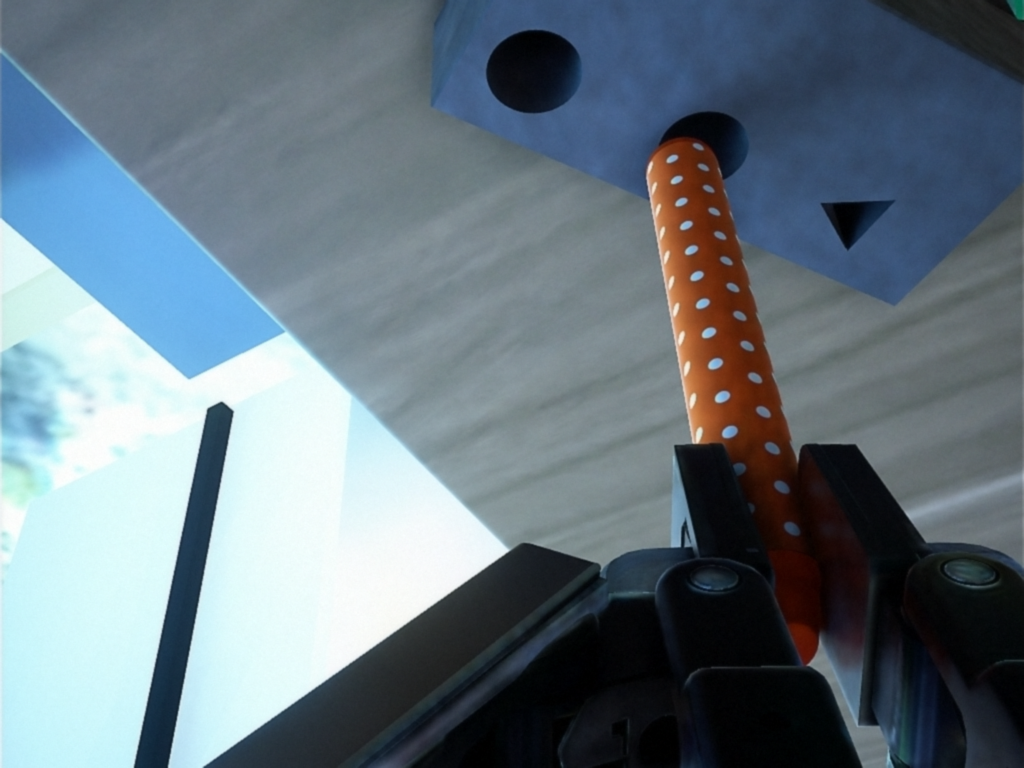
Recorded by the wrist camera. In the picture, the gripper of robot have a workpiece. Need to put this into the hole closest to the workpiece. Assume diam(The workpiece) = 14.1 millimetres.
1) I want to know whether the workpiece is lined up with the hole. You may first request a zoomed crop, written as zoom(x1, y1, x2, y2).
zoom(500, 30, 860, 390)
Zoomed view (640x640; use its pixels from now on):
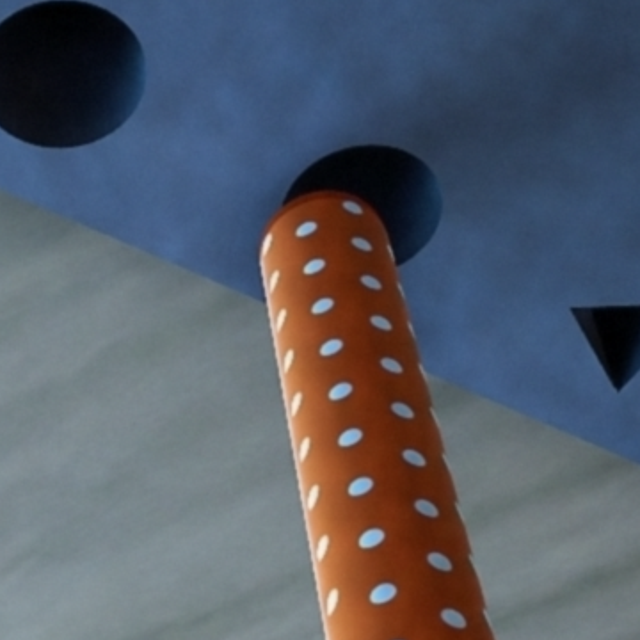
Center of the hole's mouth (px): [361, 213]
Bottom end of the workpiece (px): [322, 244]
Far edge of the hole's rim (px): [373, 275]
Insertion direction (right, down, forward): [-0.02, -0.73, 0.68]
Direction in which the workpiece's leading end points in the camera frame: [-0.01, -0.65, 0.76]
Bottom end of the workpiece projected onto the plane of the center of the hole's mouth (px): [315, 209]
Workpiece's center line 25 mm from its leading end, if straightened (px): [349, 392]
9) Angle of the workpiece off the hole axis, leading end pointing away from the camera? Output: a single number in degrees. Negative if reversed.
6
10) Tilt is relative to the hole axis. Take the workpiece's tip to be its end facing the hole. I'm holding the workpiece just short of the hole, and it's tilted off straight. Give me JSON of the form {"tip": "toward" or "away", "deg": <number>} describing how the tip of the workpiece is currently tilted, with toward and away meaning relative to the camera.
{"tip": "away", "deg": 6}
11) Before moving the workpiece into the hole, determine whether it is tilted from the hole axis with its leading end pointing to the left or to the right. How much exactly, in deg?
1 degree left
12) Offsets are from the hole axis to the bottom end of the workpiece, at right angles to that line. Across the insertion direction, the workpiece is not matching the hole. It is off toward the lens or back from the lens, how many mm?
Toward the lens, 1.9 mm.
